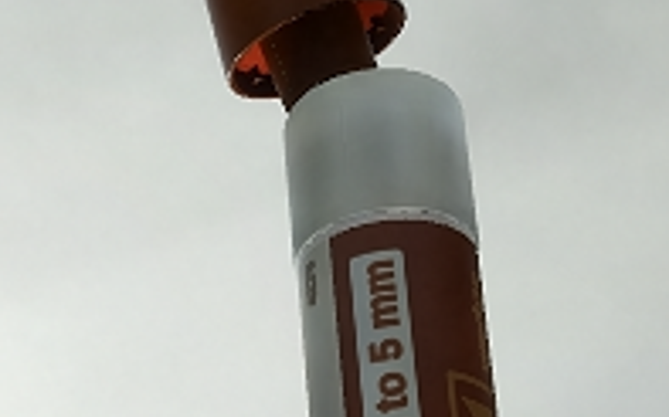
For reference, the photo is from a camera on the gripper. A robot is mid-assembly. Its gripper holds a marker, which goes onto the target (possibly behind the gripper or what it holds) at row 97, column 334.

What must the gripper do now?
Swing the marker's back end 12.2 degrees right and 15.4 degrees to the far side, pivoting on its leading end. Shift the marker 2.6 mm left. Then slide it straight on.
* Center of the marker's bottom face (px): (372, 122)
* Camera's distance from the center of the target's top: 20.9 cm
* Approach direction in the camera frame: [-0.31, -0.93, 0.17]
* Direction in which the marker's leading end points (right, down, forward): [-0.04, -0.93, 0.37]
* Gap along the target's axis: 3.9 mm
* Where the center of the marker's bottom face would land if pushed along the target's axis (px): (359, 87)
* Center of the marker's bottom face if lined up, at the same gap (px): (347, 133)
